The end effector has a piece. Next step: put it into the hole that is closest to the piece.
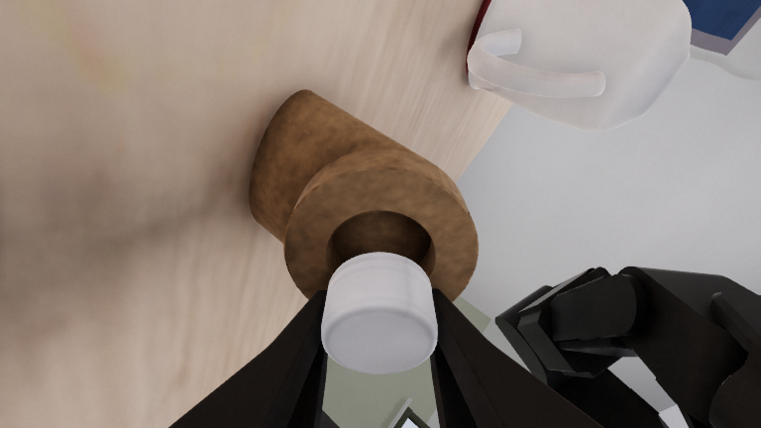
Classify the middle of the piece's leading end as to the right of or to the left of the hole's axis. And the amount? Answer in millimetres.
0.0 mm

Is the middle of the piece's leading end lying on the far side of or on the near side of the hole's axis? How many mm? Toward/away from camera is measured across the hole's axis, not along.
8.9 mm to the far side

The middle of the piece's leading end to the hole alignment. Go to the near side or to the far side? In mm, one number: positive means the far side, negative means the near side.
-8.9

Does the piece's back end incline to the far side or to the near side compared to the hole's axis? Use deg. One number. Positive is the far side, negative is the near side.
6

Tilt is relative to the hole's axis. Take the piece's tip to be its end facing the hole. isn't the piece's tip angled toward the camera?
yes
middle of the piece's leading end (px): (379, 285)
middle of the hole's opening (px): (380, 258)
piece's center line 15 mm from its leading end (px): (379, 324)
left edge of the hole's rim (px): (325, 257)
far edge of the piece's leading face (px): (378, 317)
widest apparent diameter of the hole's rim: 110 px
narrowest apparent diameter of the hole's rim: 89 px
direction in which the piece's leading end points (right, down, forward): [0.00, -0.57, 0.82]
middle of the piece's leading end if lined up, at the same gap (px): (380, 263)
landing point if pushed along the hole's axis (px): (380, 280)
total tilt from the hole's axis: 6°
